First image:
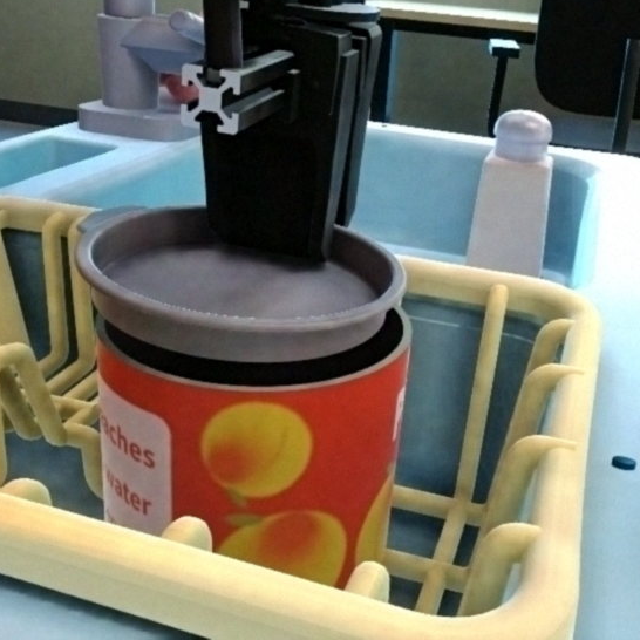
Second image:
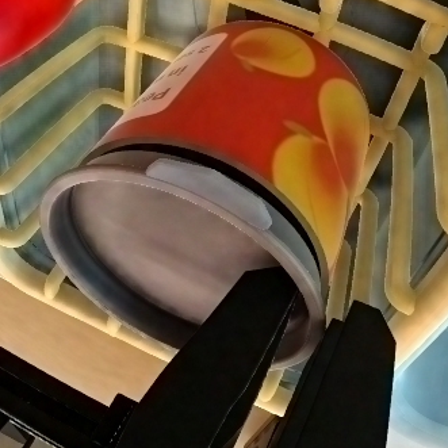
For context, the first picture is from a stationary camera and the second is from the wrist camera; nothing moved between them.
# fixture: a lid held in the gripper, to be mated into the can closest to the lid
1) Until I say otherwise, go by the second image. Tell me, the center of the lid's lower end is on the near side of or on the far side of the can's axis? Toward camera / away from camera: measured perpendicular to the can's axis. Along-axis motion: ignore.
Near side
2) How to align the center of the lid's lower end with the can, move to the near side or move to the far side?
Far side
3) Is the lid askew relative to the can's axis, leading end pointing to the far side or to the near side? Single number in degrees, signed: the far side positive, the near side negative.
-3.5
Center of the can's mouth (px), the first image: (258, 317)
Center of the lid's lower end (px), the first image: (243, 294)
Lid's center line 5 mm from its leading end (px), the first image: (245, 271)
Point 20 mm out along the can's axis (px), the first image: (261, 224)
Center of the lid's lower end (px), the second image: (188, 256)
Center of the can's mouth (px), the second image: (191, 250)
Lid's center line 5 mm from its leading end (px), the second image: (178, 273)
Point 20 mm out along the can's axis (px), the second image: (151, 319)
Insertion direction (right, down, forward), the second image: [0.43, -0.68, 0.60]
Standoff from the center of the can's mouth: 4.2 mm
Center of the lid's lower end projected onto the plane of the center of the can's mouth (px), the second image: (196, 242)
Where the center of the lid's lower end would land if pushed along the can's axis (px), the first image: (243, 313)
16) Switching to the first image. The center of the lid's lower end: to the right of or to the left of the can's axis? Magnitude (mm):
3.1 mm left
